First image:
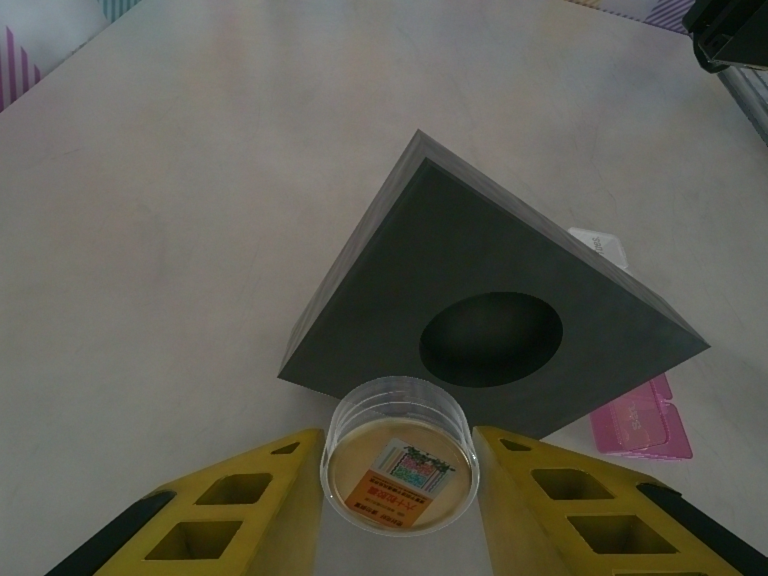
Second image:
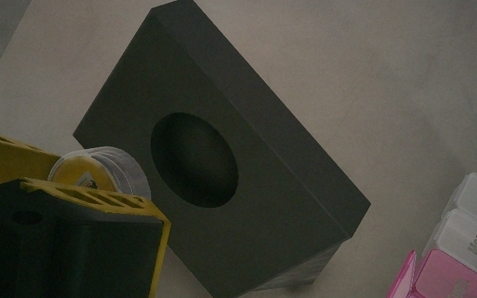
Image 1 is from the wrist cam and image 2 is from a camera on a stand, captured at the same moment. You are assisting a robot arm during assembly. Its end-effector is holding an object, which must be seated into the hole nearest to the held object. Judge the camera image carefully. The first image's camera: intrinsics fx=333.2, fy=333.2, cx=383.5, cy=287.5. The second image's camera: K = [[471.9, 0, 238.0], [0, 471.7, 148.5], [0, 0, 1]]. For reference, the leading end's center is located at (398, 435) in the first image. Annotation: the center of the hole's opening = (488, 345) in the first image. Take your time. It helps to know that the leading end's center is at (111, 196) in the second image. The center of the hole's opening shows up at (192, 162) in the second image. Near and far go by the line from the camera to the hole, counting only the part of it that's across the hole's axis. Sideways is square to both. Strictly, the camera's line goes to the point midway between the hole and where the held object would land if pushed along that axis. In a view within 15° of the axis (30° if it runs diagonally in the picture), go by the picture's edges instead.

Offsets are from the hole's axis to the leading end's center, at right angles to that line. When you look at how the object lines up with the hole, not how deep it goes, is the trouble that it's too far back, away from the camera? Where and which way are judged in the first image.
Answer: Yes
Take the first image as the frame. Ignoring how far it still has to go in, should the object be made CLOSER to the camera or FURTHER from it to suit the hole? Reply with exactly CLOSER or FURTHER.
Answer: CLOSER
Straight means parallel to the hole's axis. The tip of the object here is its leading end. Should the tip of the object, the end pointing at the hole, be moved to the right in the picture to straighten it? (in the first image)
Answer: Yes
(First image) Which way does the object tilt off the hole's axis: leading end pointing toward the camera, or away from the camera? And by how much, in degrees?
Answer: away, 20°
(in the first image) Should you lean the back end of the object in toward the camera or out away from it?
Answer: away
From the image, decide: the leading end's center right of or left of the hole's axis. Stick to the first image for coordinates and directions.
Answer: left
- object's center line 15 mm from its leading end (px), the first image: (399, 480)
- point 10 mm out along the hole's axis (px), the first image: (498, 375)
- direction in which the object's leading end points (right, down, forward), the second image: [0.45, -0.10, 0.89]
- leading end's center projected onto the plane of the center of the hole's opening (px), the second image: (138, 176)
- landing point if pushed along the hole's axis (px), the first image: (397, 386)
